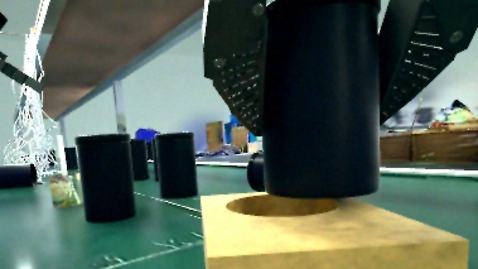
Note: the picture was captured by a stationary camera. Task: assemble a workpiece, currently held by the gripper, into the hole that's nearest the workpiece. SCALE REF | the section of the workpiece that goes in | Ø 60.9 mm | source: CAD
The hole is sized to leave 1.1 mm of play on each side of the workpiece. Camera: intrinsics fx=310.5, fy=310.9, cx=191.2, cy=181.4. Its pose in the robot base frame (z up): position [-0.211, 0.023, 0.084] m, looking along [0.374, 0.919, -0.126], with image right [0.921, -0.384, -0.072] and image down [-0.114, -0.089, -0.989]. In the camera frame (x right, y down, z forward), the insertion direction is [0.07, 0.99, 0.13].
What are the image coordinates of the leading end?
(318, 189)

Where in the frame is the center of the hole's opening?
(279, 203)

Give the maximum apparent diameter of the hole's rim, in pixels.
114 px

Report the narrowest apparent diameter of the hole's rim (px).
23 px

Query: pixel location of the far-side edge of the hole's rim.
(282, 193)

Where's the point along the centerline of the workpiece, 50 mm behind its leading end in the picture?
(315, 101)

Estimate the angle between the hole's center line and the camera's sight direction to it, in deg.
78 degrees

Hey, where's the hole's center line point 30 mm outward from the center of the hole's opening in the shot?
(278, 152)

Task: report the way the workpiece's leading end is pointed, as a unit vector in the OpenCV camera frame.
[0.08, 0.99, 0.11]

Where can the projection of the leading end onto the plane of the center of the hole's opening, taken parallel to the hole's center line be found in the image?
(319, 200)

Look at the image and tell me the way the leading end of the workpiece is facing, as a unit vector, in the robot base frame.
[0.00, -0.02, -1.00]

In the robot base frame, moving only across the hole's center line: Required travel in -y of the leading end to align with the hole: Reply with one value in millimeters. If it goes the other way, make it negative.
-9.0

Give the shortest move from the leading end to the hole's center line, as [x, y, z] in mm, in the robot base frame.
[-20.9, 9.0, 0.0]

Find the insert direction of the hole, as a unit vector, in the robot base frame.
[0.00, 0.00, -1.00]

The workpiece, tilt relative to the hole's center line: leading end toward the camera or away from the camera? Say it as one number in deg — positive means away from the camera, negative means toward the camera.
-1
